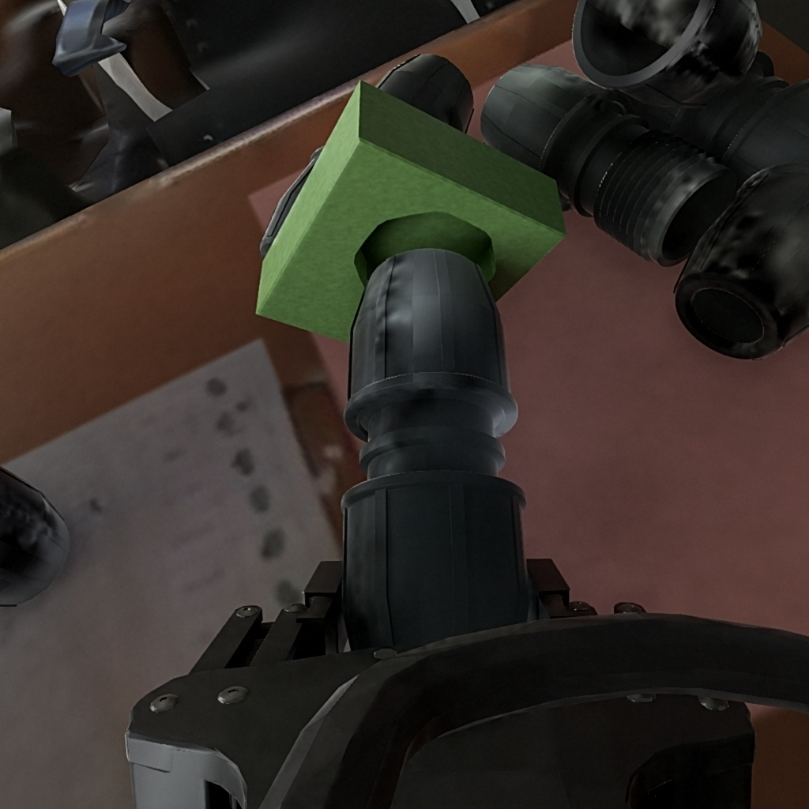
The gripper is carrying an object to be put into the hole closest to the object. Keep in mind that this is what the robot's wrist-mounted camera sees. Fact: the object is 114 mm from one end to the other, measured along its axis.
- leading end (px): [426, 282]
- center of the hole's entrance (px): [425, 266]
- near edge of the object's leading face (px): [424, 245]
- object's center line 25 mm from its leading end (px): [428, 354]
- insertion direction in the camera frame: [-0.01, -0.86, 0.52]
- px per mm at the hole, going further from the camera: 2.4
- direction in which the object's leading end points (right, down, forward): [-0.01, -0.90, 0.43]
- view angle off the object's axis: 54 degrees
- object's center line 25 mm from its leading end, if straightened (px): [428, 350]
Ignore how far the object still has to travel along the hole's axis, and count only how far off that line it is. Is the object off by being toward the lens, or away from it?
Away from the lens, 4.2 mm.
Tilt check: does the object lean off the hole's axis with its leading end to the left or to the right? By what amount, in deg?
0 degrees
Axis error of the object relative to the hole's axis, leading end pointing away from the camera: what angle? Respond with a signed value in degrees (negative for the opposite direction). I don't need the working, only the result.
-5
